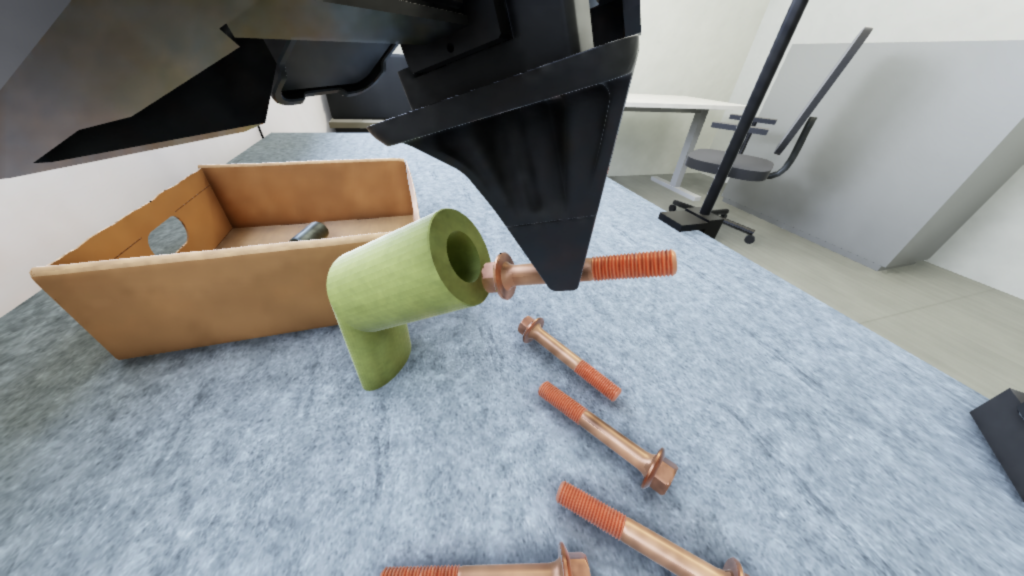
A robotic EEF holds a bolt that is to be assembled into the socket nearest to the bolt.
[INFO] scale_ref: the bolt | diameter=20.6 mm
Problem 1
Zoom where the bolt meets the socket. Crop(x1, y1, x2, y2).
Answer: crop(370, 120, 660, 410)
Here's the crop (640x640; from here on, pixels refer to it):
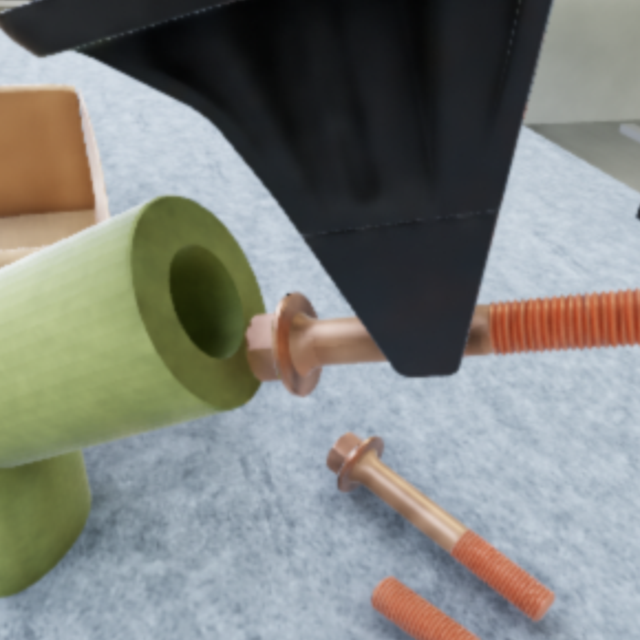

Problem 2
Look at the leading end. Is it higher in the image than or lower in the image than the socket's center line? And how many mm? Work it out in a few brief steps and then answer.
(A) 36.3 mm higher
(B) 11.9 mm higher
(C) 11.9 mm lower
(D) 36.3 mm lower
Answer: Leading end at [261, 347], socket at [209, 301]
Gap along the axis ≈ 4.1 mm
Pushed straight in, it lands at [244, 352]
Its miss has a component of 59.9 px down in the image
Scale that way ≈ 5.05 px/mm
Offset = 59.9 / 5.05 = 11.9 mm
Answer: C

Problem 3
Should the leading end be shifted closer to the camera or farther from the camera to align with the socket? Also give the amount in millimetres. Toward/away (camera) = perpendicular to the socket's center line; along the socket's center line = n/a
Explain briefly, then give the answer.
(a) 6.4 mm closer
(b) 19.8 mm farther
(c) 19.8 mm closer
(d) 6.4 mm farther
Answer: Leading end at [261, 347], socket at [209, 301]
Gap along the axis ≈ 4.1 mm
Pushed straight in, it lands at [244, 352]
Its miss has a component of 17.3 px farther from the camera
Scale that way ≈ 2.71 px/mm
Offset = 17.3 / 2.71 = 6.4 mm
Answer: a

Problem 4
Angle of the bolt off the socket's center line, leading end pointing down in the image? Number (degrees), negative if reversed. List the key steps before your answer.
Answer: Leading end at [261, 347]
50 mm back along its center line: [517, 326]
If it were straight, that would be at [507, 273]
The difference has a component of 54.4 px down in the image
At about 5.88 px/mm, that's 54.4 / 5.88 = 9.3 mm
Its tail end leans asin(9.3 / 50) = 11° that way, so its leading end points up in the image
Answer: -11

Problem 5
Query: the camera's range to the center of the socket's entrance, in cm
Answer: 13.4 cm

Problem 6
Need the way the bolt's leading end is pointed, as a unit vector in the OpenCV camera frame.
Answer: [-0.91, 0.06, 0.42]
